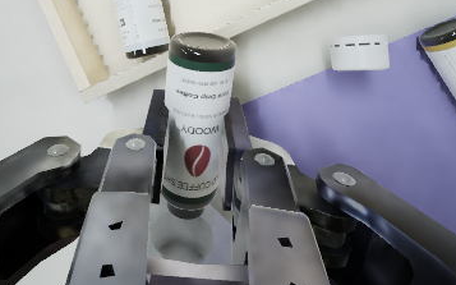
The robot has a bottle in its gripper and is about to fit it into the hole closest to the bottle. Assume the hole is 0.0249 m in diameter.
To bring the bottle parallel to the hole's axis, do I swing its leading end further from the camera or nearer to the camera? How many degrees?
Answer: Nearer, 2°
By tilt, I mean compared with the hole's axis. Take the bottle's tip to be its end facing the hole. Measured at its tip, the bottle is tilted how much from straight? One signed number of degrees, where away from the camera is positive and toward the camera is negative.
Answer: +2°
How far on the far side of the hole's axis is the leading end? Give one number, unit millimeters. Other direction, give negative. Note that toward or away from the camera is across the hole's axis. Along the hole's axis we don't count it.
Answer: +6.4
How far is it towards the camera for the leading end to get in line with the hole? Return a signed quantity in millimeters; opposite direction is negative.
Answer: +6.4
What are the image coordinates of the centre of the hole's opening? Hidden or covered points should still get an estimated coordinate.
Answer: (182, 234)
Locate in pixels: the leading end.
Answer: (185, 203)
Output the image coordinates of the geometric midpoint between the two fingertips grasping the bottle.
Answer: (194, 114)
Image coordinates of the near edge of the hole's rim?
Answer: (178, 263)
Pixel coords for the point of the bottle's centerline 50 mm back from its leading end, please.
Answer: (197, 92)
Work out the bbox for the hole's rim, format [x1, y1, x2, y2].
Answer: [150, 210, 213, 263]
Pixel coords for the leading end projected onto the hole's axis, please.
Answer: (184, 215)
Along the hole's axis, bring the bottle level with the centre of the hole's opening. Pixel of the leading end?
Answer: (183, 221)
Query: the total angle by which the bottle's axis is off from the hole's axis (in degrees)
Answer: 2°
